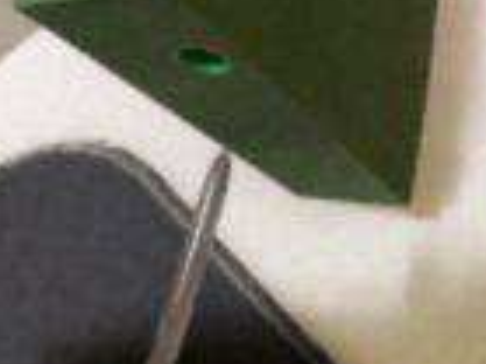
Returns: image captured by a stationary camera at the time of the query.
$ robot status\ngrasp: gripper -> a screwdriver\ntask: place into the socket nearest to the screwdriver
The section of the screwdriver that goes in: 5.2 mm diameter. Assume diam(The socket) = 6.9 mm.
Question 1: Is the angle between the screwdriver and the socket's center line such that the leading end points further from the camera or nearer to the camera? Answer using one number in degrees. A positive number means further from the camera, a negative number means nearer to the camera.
-1
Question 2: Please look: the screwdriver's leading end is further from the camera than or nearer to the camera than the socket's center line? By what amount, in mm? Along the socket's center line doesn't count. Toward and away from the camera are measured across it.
Further, 3.5 mm
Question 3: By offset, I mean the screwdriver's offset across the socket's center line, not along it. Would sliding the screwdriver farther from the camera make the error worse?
Yes
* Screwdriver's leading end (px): (226, 148)
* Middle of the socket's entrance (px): (203, 60)
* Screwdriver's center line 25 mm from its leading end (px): (167, 342)
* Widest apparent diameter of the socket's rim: 55 px
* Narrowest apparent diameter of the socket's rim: 20 px
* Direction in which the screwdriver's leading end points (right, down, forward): [0.30, -0.91, 0.29]
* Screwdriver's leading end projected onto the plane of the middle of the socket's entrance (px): (243, 81)
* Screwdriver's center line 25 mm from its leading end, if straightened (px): (172, 344)
